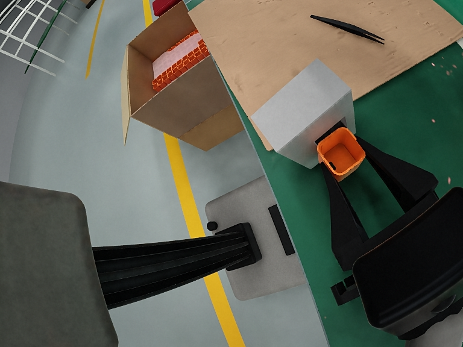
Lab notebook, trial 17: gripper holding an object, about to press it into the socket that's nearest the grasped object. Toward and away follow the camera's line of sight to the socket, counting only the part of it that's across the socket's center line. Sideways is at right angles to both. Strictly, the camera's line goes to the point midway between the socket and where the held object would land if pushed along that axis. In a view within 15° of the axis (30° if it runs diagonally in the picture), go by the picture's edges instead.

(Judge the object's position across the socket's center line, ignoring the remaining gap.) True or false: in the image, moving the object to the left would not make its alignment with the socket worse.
False
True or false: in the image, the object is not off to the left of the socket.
False
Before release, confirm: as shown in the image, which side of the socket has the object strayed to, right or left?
Left
